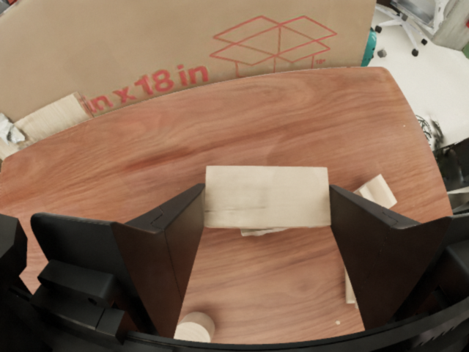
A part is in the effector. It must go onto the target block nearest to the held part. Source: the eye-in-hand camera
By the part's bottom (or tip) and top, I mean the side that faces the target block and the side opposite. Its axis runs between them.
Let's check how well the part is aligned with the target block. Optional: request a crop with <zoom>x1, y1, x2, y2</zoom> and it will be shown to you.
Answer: <zoom>180, 120, 370, 310</zoom>
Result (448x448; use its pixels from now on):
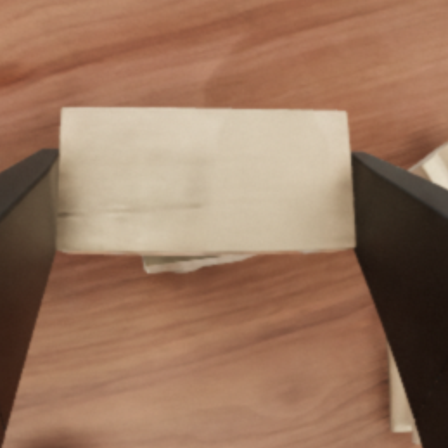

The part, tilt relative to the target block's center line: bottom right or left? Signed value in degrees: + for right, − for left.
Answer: 0

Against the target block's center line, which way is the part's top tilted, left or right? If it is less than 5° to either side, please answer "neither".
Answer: neither

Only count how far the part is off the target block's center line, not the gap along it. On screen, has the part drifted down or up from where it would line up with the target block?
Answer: Up

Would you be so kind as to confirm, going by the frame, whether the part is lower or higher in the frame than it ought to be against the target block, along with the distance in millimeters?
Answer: Higher, 0.7 mm

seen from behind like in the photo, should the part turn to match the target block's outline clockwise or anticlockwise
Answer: anticlockwise

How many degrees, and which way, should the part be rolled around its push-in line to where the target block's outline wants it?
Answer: 8° counterclockwise.

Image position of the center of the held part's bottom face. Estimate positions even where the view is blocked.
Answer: (202, 190)

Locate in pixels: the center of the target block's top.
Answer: (202, 194)

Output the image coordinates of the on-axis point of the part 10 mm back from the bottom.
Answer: (208, 182)

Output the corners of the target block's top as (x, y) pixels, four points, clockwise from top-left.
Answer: (127, 140), (254, 123), (277, 248), (144, 269)

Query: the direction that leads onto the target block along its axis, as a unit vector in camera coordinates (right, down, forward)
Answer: [0.03, 0.30, 0.95]

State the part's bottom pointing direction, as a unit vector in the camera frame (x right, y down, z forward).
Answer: [0.03, 0.26, 0.96]

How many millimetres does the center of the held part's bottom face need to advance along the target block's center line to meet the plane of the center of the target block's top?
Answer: Can't tell exactly when looking along the axis: about 0 to 10 mm. A side view would settle it.

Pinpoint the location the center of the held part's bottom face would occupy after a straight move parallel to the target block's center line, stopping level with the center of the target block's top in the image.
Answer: (202, 191)

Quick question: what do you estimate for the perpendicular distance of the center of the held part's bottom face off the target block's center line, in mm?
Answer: 0.7
